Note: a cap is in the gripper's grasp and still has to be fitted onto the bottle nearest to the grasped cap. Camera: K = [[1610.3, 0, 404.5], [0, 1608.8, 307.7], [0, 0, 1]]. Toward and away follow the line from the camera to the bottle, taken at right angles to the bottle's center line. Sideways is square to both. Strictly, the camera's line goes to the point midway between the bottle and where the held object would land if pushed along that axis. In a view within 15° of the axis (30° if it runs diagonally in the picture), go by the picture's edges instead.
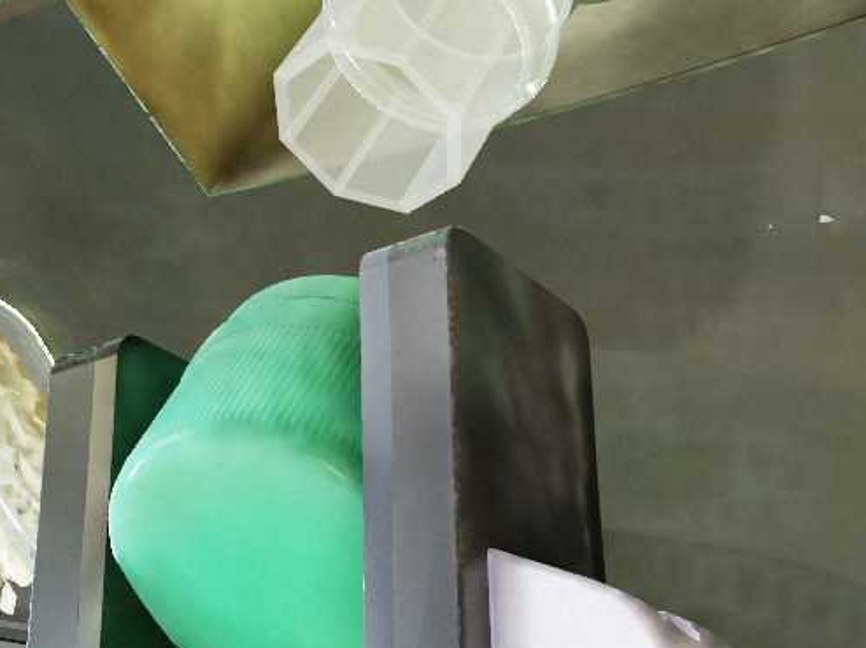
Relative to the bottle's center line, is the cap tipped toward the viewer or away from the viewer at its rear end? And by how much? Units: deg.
12° toward
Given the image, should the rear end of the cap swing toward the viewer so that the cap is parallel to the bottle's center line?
no
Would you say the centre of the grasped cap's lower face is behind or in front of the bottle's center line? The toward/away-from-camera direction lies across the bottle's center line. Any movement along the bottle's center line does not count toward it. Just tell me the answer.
in front
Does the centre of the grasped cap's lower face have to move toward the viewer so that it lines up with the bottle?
no
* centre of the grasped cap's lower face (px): x=358, y=407
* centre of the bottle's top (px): x=365, y=128
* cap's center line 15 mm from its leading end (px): x=293, y=525
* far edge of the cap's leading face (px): x=294, y=500
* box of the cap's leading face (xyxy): [212, 273, 509, 529]
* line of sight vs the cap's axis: 41°
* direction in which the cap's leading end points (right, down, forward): [0.29, -0.53, 0.80]
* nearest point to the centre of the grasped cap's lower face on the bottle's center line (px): x=201, y=372
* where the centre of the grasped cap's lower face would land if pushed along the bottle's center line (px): x=504, y=150
